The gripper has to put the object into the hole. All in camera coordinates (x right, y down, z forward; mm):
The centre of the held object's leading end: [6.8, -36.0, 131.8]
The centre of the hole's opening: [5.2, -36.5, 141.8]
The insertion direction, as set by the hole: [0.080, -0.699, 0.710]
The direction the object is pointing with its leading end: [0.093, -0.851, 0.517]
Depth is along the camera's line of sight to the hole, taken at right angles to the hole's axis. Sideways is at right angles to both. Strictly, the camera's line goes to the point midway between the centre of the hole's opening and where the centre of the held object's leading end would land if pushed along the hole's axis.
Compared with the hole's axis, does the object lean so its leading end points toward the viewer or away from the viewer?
Toward
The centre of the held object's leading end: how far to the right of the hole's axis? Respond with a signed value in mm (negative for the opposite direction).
2
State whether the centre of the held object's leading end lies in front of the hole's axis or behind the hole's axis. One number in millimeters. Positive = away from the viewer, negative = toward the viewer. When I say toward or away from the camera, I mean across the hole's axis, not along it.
-7
